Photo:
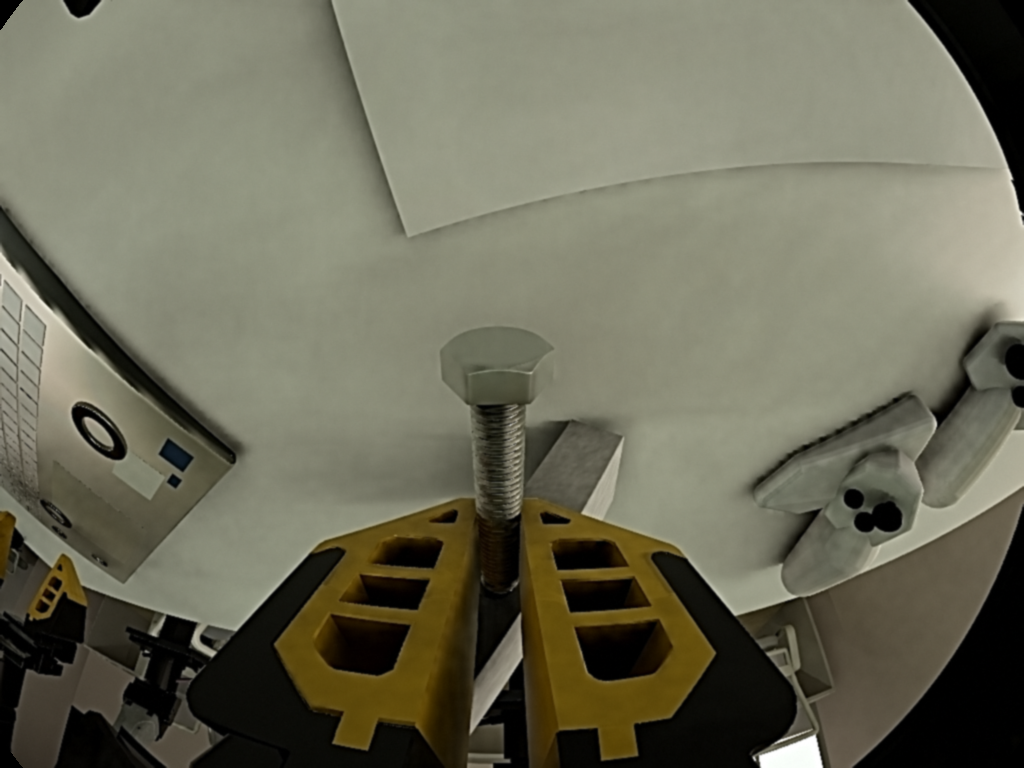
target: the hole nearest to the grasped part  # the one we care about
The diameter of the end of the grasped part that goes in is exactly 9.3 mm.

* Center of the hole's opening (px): (495, 581)
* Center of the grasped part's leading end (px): (500, 579)
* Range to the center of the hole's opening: 11.2 cm
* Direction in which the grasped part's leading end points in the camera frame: [-0.01, 0.87, 0.50]
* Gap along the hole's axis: 5 mm
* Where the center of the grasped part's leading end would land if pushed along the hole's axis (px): (501, 587)

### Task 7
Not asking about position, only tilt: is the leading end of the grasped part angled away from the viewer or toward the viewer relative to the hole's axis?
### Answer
Toward

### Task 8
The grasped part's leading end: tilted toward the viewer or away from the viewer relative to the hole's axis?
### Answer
Toward

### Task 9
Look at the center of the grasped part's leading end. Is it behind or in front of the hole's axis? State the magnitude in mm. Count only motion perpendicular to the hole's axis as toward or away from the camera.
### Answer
In front, 2 mm

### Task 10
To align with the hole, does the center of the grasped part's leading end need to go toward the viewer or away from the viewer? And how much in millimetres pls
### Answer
Away, 2 mm

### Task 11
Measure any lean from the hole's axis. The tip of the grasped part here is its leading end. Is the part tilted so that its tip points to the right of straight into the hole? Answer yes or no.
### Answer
no

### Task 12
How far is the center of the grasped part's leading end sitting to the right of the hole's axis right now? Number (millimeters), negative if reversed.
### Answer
+1

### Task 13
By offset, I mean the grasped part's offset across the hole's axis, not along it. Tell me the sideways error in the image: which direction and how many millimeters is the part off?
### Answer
Right, 1 mm
